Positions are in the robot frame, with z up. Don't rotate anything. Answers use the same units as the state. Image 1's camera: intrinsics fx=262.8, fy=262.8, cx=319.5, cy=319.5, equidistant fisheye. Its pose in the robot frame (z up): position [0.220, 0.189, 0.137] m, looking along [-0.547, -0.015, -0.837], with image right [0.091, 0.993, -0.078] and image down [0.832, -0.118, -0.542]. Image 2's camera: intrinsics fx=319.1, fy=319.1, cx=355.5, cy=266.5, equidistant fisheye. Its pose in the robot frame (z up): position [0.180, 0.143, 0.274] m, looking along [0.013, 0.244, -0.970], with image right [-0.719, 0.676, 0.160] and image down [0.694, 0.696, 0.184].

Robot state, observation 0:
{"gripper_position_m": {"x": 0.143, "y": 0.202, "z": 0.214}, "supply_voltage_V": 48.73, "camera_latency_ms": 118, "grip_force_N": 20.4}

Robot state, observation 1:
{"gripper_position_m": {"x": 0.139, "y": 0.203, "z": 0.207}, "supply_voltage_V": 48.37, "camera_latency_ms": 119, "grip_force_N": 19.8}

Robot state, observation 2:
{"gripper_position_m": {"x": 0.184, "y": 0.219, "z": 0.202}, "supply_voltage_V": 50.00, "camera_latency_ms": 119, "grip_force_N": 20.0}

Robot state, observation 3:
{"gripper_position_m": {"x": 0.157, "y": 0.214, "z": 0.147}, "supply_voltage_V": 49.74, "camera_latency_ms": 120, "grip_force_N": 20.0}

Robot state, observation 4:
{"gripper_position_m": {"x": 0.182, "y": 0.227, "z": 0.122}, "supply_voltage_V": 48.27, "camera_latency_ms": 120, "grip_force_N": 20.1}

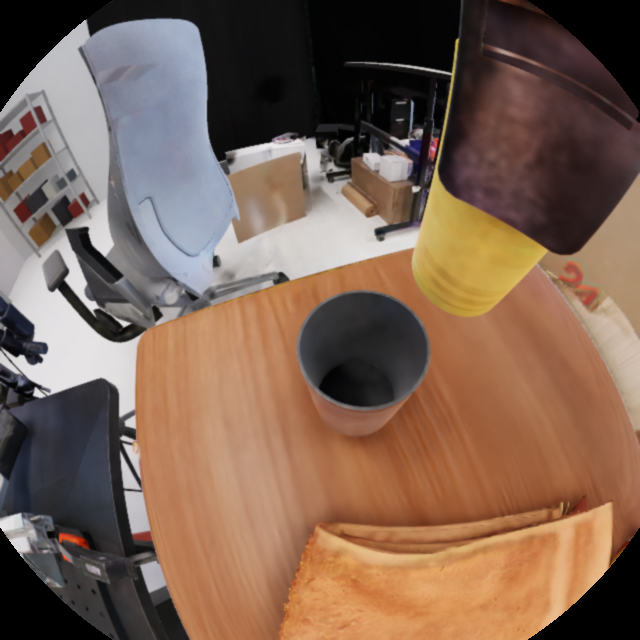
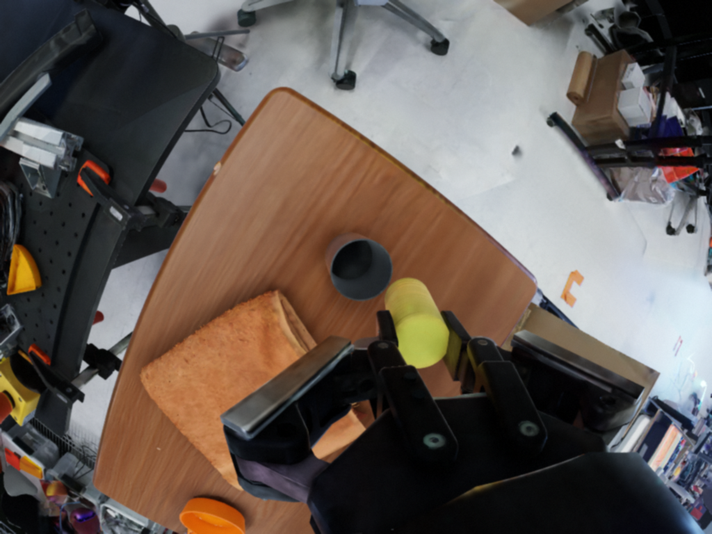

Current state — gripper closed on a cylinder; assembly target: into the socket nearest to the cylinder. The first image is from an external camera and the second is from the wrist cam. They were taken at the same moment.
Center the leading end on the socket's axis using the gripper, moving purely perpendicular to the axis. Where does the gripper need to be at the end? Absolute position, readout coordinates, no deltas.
{"x": 0.190, "y": 0.198, "z": 0.122}
